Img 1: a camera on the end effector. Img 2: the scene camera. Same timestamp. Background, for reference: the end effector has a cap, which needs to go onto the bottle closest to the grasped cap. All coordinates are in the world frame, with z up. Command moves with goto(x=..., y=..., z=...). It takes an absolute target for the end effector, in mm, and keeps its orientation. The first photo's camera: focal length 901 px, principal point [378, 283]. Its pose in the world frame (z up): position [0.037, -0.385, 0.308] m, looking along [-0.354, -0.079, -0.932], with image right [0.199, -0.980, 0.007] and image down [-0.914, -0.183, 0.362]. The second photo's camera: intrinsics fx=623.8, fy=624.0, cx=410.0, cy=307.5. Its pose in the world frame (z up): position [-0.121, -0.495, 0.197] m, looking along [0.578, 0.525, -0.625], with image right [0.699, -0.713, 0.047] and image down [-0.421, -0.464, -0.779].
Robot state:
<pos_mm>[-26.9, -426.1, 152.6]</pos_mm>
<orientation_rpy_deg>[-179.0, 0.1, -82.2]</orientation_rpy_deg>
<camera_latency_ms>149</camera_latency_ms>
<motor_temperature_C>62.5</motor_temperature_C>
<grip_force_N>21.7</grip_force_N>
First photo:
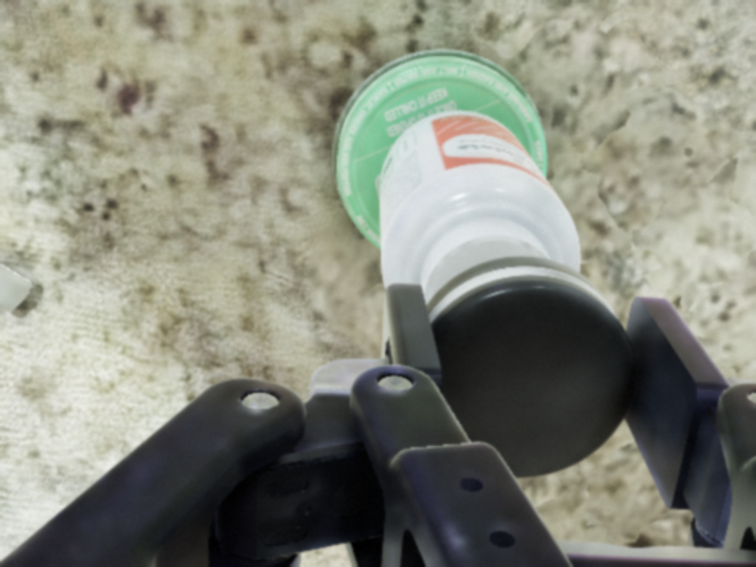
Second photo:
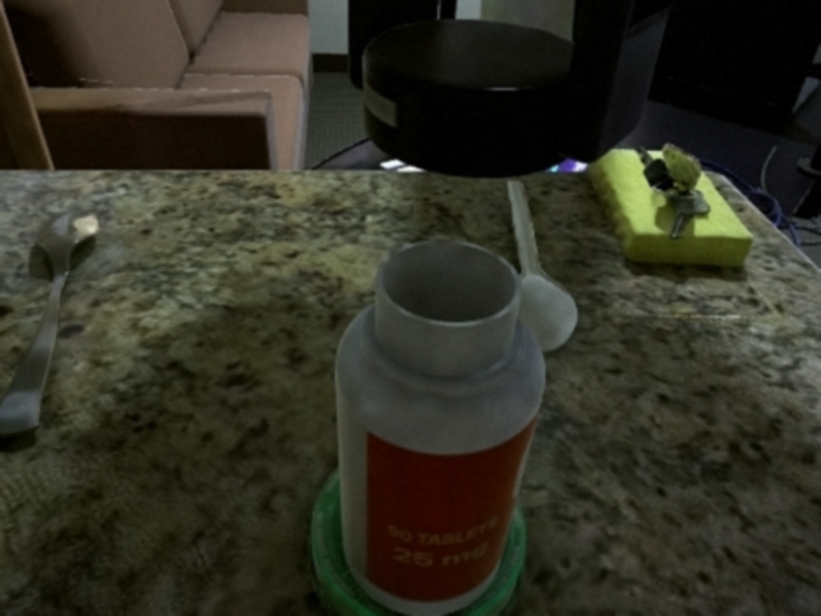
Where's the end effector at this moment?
[-26.9, -426.1, 152.6]
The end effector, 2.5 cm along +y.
goto(x=-26.9, y=-401.1, z=152.6)
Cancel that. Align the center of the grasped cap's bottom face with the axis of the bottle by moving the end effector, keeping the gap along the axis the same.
goto(x=-29.9, y=-426.9, z=152.6)
